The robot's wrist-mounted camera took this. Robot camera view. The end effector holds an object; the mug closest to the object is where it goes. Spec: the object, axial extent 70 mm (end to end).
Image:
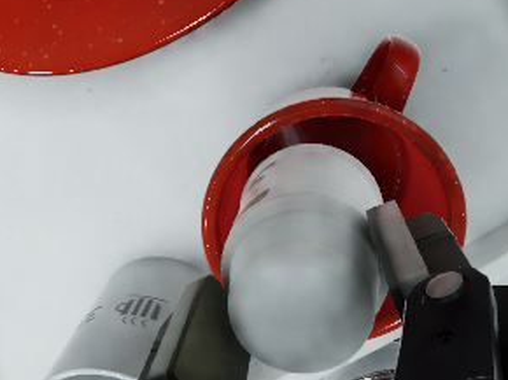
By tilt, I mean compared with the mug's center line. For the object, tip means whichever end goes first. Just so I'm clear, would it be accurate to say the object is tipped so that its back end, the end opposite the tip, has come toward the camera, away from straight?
Yes
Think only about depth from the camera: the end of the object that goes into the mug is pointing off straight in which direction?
Away from the camera
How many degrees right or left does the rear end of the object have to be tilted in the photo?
2° right.
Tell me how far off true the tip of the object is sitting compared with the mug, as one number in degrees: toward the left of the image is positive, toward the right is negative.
-2°
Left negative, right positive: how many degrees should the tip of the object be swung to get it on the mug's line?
-2°
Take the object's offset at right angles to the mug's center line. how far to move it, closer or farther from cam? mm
farther, 10.7 mm
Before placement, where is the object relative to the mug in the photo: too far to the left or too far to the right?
It's too far to the left.
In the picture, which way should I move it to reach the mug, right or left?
right
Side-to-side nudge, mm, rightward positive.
7.3 mm
